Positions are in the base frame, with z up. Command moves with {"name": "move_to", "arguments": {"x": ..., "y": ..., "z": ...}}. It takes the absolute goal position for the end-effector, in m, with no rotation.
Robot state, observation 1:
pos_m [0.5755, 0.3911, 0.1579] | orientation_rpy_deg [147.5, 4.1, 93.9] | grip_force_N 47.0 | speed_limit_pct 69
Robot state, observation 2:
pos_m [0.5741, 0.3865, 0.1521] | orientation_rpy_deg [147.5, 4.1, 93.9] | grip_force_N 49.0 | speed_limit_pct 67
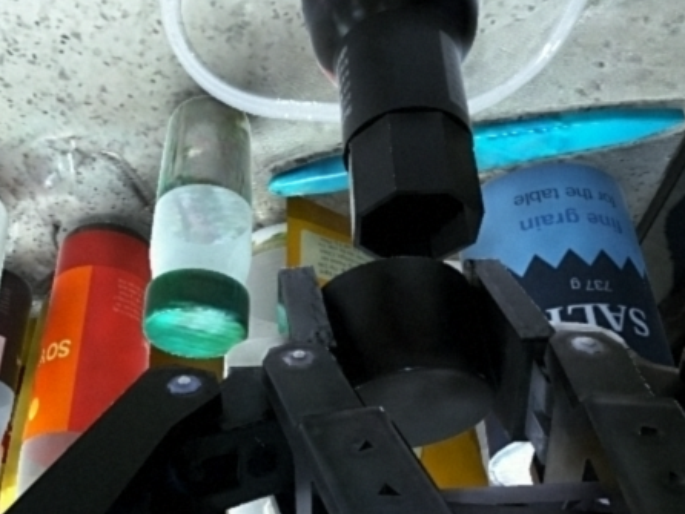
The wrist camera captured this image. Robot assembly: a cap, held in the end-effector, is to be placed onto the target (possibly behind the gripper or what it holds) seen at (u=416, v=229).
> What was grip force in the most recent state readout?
49.0 N

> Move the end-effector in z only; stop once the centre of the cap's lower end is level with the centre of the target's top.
{"name": "move_to", "arguments": {"x": 0.5741, "y": 0.3865, "z": 0.1347}}
